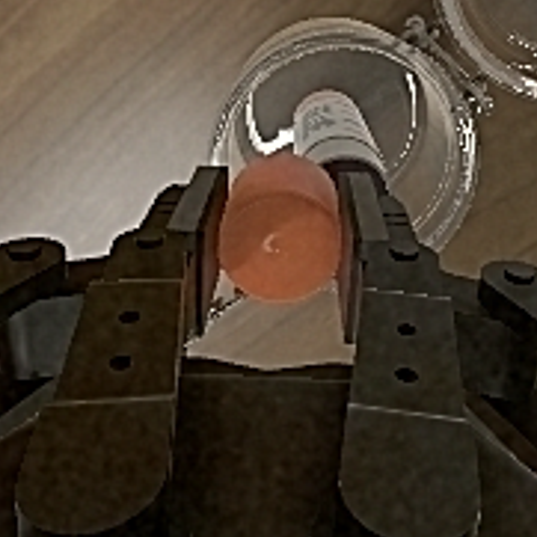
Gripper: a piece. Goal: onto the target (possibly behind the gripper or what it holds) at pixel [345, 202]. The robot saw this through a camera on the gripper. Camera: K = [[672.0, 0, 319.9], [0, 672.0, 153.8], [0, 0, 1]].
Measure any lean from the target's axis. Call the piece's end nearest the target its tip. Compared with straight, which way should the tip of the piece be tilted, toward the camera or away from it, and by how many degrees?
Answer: Away from the camera, 3.8°

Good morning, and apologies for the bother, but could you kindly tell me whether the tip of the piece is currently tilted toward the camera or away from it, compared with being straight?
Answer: Toward

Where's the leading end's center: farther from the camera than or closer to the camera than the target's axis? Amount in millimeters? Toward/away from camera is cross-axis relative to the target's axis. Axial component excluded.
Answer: Closer, 2.7 mm
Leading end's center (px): (283, 204)
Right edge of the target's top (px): (394, 197)
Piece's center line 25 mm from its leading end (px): (279, 250)
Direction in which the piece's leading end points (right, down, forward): [-0.02, -0.32, 0.95]
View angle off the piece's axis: 22.9°
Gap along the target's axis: 5.3 mm
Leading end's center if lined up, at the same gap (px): (346, 208)
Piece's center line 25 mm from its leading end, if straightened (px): (281, 243)
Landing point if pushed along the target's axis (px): (283, 197)
